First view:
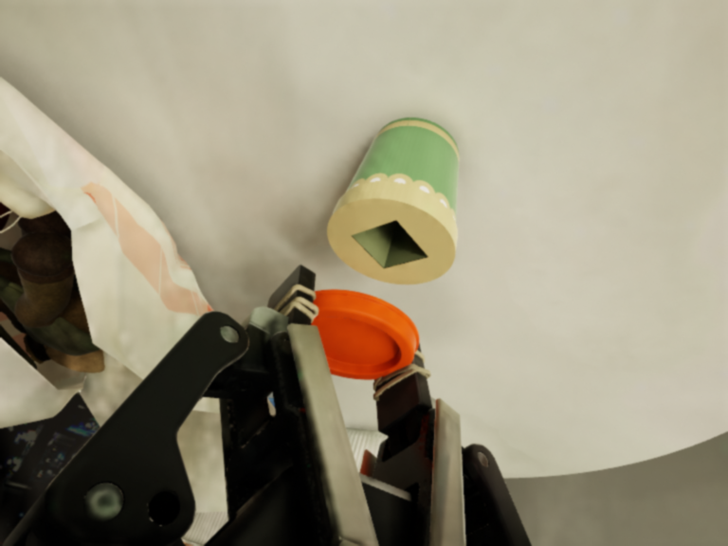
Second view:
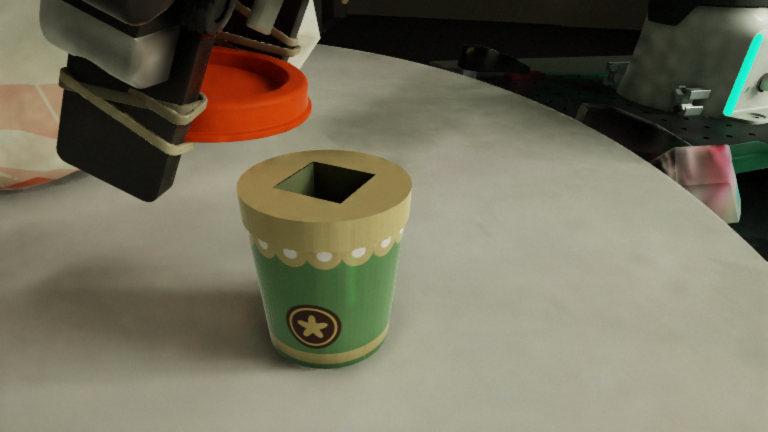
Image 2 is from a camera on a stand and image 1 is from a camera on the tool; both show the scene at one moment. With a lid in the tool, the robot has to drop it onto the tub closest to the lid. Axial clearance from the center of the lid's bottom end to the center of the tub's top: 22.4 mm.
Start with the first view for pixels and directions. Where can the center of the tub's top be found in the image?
[389, 246]
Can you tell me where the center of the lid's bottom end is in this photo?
[351, 331]
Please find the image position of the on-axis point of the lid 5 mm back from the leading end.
[348, 342]
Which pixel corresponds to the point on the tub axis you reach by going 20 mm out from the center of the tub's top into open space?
[376, 292]
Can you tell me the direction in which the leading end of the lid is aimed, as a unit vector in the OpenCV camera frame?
[0.17, -0.76, 0.63]
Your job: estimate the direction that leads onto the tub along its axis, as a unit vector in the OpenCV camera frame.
[0.25, -0.79, 0.56]
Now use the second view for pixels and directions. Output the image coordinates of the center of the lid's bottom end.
[202, 100]
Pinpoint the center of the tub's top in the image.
[325, 180]
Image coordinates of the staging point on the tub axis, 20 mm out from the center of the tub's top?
[323, 107]
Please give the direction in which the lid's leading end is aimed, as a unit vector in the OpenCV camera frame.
[-0.13, 0.86, 0.49]
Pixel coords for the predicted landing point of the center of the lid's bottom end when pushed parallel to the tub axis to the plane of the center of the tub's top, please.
[214, 185]
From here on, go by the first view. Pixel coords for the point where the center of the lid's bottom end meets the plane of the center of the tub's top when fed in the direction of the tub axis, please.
[365, 284]
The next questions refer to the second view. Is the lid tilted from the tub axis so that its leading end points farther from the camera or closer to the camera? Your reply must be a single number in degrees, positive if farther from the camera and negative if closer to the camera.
3
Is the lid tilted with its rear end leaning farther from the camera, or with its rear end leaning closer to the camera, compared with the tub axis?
Closer
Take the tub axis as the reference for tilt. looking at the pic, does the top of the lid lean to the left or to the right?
right
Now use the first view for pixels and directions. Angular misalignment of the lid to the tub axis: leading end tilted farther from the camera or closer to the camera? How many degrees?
Farther, 5 deg
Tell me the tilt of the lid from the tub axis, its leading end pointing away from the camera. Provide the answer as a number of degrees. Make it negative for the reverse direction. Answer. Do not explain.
5
